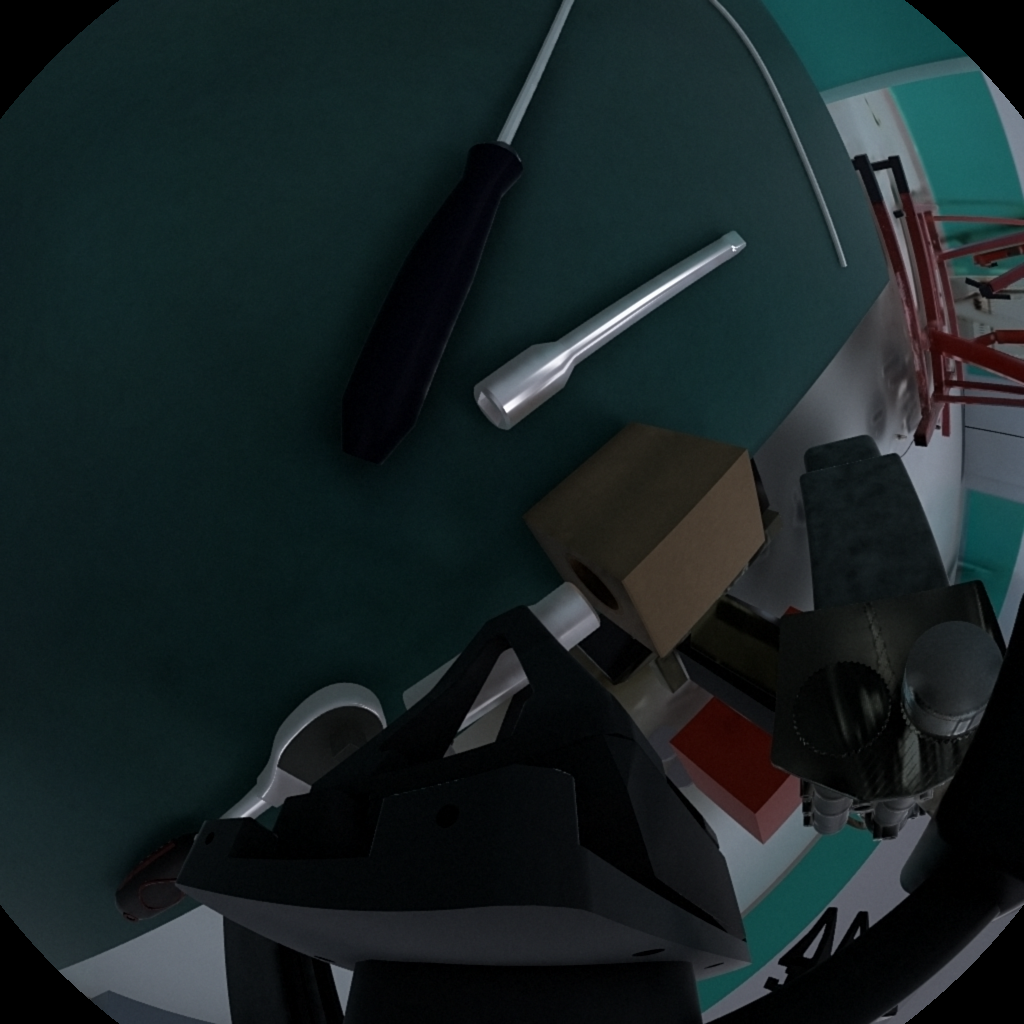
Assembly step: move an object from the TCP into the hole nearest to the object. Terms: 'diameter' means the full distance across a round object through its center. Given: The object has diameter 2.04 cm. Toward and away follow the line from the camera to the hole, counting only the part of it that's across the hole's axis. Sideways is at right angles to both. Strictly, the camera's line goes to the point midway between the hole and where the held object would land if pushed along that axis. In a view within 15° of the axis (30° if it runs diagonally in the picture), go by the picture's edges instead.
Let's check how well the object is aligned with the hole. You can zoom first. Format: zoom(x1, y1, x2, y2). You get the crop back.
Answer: zoom(450, 490, 680, 720)
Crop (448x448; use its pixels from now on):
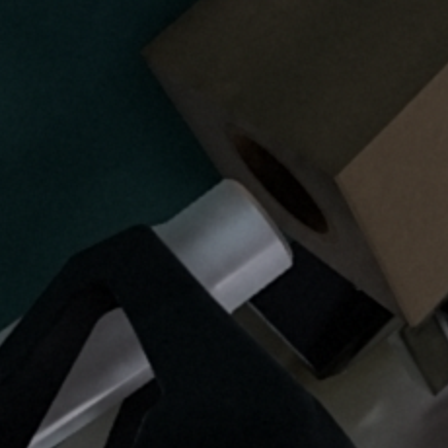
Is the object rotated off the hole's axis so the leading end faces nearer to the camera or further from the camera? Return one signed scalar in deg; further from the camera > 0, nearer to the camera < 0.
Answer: -2
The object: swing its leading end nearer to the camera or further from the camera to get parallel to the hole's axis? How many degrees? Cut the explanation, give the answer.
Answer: further, 2°
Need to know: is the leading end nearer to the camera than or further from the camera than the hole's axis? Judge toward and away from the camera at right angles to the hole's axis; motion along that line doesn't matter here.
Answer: further
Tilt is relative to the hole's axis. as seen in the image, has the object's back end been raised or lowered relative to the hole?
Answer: it's been raised.
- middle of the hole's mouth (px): (279, 184)
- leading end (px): (262, 219)
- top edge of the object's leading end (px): (229, 176)
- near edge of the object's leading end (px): (268, 213)
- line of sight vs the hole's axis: 78°
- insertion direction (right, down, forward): [0.75, -0.64, 0.18]
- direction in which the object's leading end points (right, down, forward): [0.81, -0.57, 0.13]
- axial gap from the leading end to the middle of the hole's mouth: 4.7 mm
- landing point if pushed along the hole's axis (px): (282, 200)
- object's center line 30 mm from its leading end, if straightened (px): (125, 342)
